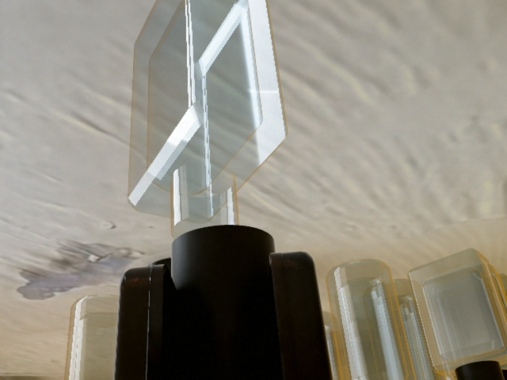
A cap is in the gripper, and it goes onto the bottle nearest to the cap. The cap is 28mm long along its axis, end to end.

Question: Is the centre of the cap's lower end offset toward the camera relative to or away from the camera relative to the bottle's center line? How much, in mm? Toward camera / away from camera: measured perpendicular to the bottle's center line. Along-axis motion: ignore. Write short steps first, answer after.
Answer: Leading end at [223, 246], bottle at [205, 232]
Gap along the axis ≈ 1.3 mm
Pushed straight on, it lands at [222, 239]
Its miss has a component of 8.7 px away from the camera
Scale that way ≈ 2.59 px/mm
Offset = 8.7 / 2.59 = 3.4 mm
Answer: Away, 3.4 mm
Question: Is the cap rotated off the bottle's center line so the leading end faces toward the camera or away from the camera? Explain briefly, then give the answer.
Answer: If it were straight, the cap would be seen about 63° from end-on
It's seen about 68° from end-on
Its tail end leans 68 - 63 = 5° away from the camera, so its leading end points toward the camera
Answer: Toward
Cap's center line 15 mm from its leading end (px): [227, 326]
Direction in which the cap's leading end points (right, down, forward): [-0.07, -0.88, 0.46]
